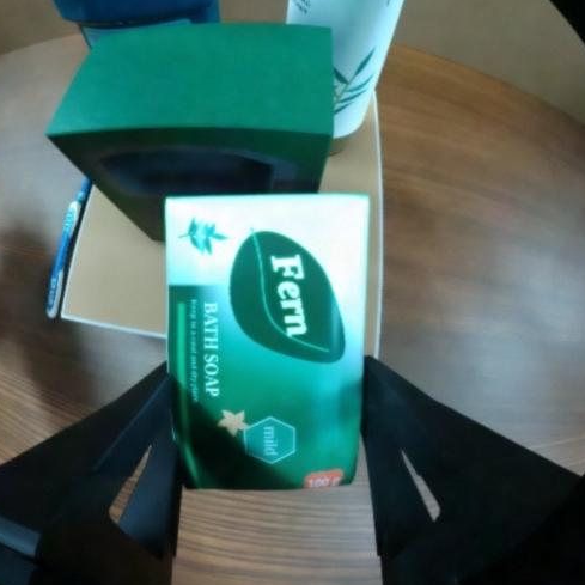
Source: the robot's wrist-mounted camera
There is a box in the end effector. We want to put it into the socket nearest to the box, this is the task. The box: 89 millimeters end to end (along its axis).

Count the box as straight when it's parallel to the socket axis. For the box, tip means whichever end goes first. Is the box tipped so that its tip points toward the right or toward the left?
Its tip points toward the left.
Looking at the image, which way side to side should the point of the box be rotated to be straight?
Right
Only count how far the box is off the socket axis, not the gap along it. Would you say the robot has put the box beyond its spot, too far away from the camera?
No
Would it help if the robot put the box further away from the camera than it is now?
Yes
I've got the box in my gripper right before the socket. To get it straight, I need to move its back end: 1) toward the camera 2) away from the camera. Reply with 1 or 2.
1
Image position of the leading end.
(268, 198)
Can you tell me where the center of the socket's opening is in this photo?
(187, 176)
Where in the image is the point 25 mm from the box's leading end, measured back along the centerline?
(269, 284)
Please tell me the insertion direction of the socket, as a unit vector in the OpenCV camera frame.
[0.09, -0.96, 0.25]
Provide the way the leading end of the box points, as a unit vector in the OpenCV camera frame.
[-0.01, -1.00, 0.03]
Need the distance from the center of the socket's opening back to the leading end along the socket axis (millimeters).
7.3
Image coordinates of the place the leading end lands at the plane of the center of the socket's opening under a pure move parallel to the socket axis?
(270, 177)
